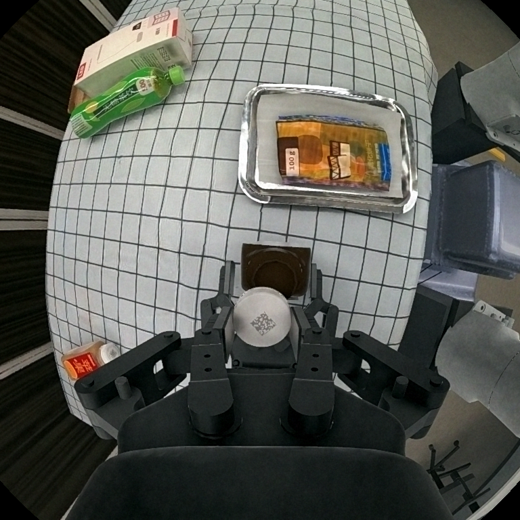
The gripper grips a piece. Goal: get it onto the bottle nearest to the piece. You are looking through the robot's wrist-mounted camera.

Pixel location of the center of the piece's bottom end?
x=262, y=314

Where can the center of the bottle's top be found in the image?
x=274, y=282

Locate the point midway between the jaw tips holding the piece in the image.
x=262, y=323

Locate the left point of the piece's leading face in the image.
x=233, y=313

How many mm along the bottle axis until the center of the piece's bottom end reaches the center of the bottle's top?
Can't tell exactly from nearly end-on: roughly 3 to 21 mm. A side view would settle it.

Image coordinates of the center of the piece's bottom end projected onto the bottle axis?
x=274, y=286

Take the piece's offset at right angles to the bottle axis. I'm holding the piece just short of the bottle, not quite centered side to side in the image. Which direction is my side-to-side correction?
Rightward.

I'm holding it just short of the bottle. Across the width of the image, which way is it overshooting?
To the left.

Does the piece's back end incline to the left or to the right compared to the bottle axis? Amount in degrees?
right, 3°

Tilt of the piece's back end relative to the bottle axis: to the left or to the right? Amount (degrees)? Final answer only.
right, 3°

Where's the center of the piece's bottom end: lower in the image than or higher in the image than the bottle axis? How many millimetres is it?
lower, 19.9 mm

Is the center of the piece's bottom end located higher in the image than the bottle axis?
no

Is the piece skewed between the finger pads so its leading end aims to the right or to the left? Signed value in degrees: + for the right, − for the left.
0
